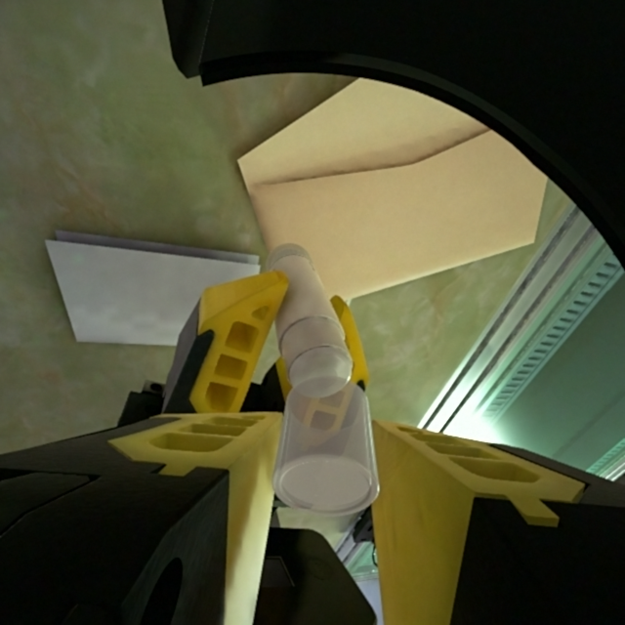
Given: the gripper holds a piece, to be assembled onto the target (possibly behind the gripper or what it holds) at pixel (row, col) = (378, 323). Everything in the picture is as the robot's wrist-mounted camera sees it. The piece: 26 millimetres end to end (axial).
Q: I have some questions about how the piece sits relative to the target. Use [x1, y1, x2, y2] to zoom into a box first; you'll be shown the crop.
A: [230, 350, 430, 550]
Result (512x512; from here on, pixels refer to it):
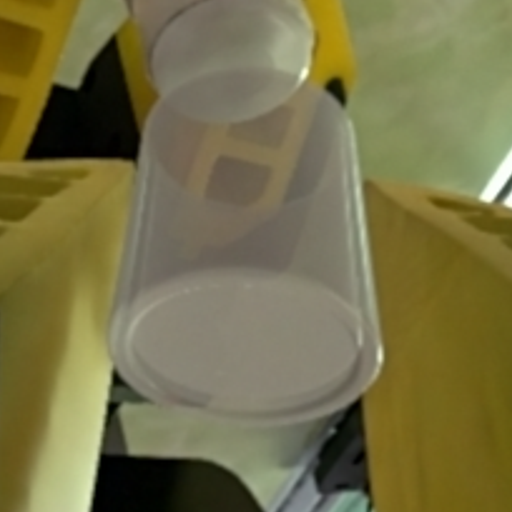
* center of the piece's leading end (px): [248, 142]
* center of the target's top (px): [238, 74]
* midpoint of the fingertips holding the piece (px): [245, 217]
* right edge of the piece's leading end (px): [353, 128]
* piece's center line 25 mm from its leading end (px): [242, 344]
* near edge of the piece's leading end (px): [226, 65]
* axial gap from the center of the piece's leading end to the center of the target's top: 8 mm
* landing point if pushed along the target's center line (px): [233, 94]

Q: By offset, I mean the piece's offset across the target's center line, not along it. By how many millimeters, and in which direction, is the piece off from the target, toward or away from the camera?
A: 3 mm away from the camera

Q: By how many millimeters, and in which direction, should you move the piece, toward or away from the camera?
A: 3 mm toward the camera

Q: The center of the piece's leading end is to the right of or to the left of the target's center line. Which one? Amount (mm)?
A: left, 1 mm

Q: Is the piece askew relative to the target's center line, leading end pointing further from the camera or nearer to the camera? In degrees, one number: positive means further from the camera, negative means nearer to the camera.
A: 6

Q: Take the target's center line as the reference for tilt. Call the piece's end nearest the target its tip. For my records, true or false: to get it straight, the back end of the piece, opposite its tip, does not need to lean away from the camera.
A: False

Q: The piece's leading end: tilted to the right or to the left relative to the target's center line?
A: right

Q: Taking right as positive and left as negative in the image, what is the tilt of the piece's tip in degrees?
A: 15°
